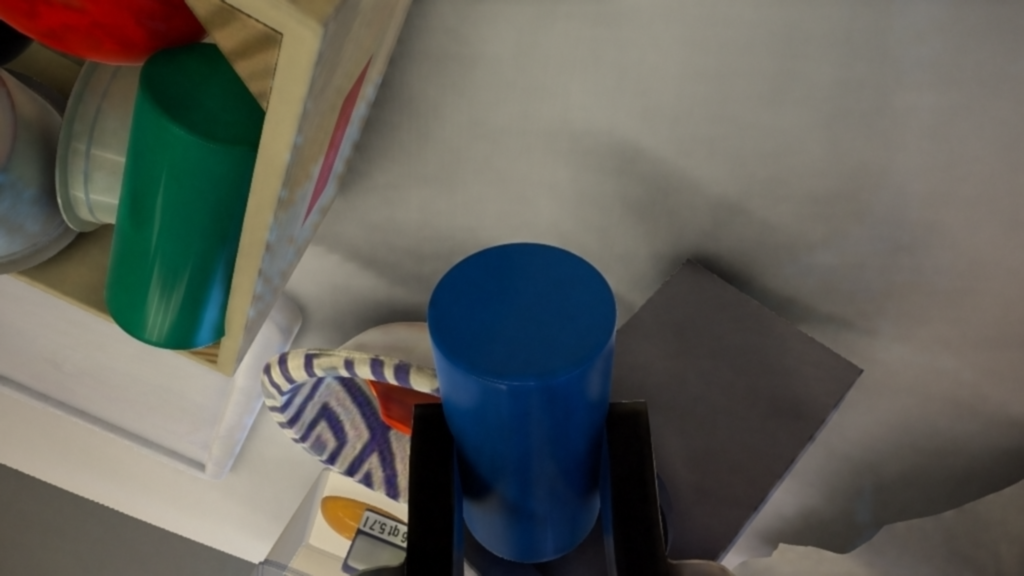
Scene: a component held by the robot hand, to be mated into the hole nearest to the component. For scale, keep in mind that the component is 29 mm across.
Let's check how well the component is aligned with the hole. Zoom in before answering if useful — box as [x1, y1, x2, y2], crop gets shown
[240, 86, 730, 576]
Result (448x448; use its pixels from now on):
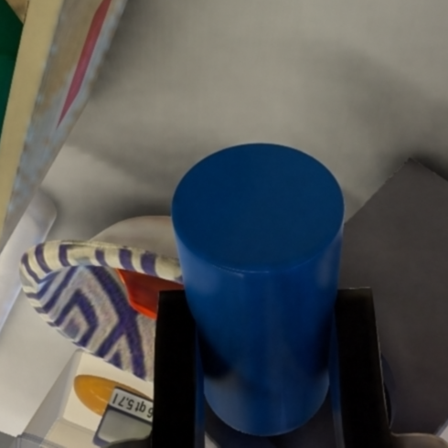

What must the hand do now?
Swing the component's back end 8.9° closer to the camera, pivoting on its leading end. Shift the component 13.3 mm right and 1.7 mm closer to the camera. Then guide it straight in.

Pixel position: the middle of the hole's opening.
(323, 390)

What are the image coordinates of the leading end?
(265, 375)

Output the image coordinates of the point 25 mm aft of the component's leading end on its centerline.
(262, 315)

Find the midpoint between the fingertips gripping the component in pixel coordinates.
(262, 308)

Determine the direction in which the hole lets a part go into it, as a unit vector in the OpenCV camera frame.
[0.06, 0.56, 0.82]

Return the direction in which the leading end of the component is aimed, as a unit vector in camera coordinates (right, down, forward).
[0.04, 0.69, 0.73]

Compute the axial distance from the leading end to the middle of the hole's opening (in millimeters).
5.7

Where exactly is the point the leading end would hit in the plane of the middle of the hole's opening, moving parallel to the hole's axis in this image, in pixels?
(266, 383)
